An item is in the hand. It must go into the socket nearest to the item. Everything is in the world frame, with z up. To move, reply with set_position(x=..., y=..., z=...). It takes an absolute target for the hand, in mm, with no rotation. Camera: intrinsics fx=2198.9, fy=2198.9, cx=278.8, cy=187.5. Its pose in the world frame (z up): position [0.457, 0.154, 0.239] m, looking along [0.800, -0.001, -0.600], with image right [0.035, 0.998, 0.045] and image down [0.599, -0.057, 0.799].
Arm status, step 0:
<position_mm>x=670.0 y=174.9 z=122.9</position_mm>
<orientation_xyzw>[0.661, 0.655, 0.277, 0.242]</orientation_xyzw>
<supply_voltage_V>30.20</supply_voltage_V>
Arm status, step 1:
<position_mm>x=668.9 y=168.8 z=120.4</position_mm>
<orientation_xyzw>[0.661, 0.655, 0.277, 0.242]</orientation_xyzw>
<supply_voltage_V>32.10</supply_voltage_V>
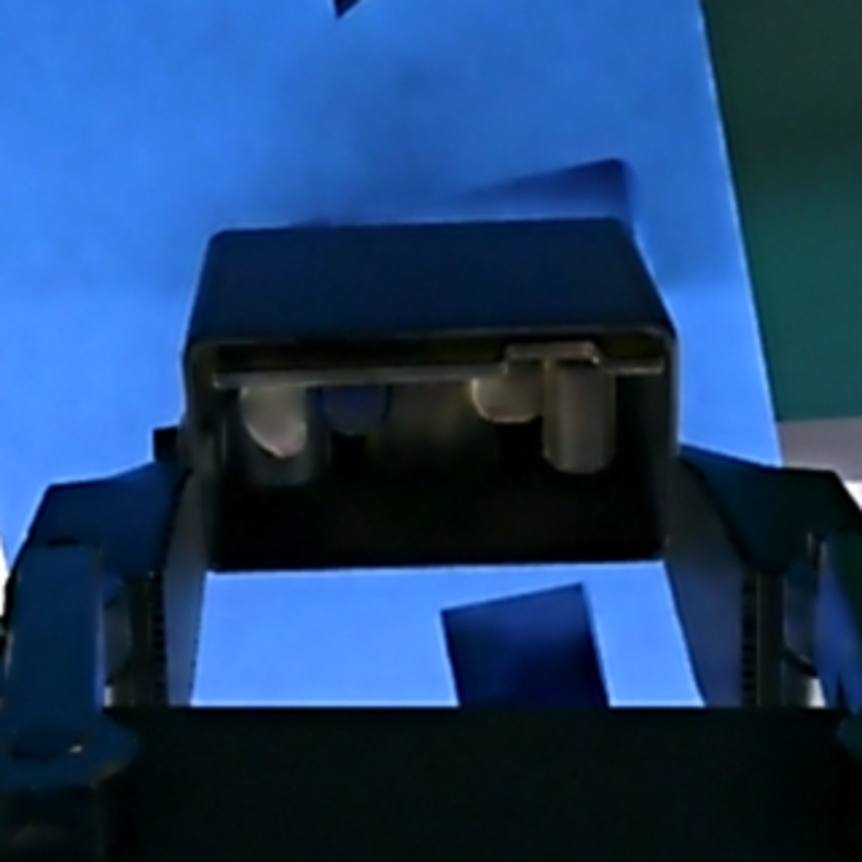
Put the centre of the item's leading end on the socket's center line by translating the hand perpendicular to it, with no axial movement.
set_position(x=670.0, y=173.6, z=121.6)

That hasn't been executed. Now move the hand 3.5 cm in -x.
set_position(x=633.9, y=168.8, z=120.4)

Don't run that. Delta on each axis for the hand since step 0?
x=-1.1 y=-6.1 z=-2.5

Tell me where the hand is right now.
x=668.9 y=168.8 z=120.4
